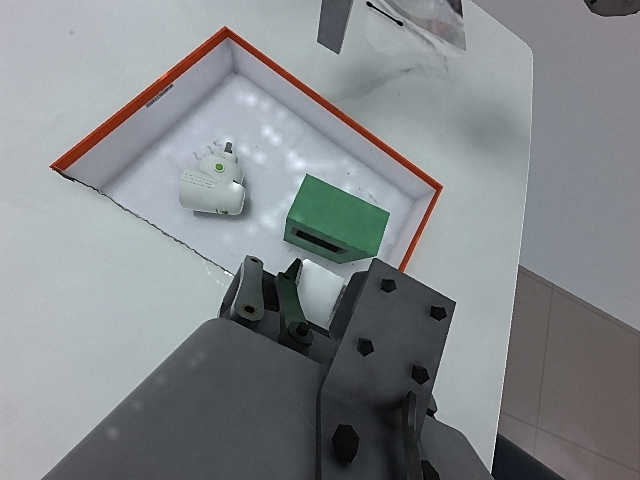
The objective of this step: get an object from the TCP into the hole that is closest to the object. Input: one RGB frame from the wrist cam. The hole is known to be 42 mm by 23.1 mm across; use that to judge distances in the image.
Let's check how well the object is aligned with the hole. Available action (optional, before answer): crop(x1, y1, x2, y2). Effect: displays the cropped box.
crop(260, 180, 410, 330)
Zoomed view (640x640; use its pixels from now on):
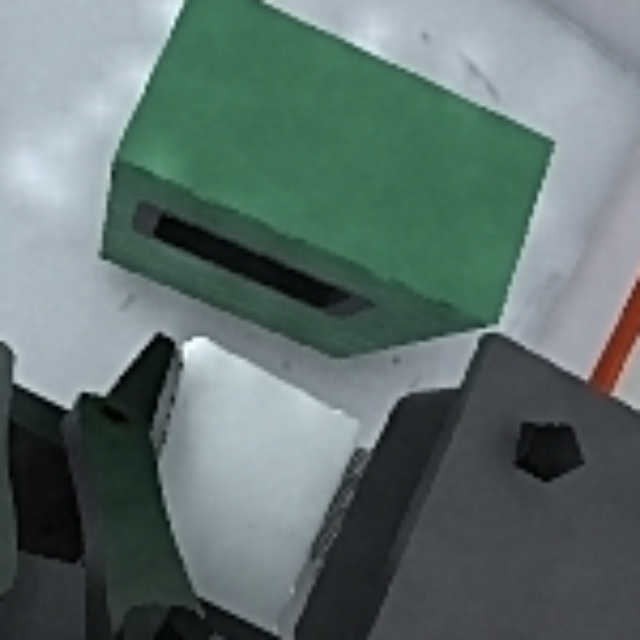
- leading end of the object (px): [272, 382]
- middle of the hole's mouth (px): [247, 264]
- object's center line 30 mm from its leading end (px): [210, 510]
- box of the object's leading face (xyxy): [182, 332, 370, 426]
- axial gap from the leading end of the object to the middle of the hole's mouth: 19.8 mm
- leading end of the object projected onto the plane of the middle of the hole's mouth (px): [303, 301]
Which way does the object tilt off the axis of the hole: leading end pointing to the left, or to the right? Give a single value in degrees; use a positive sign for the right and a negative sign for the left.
5
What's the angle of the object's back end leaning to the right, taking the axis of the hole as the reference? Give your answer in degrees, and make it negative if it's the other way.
-5
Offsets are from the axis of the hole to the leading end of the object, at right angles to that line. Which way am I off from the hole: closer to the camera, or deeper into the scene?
Deeper into the scene.
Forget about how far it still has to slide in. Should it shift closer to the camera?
Yes
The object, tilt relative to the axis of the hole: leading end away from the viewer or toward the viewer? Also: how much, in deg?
away, 3 degrees
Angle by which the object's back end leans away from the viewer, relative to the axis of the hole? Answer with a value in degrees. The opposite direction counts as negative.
-3
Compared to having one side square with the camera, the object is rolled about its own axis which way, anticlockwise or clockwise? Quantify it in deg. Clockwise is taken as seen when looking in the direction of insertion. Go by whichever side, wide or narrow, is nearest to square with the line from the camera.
clockwise, 12 degrees
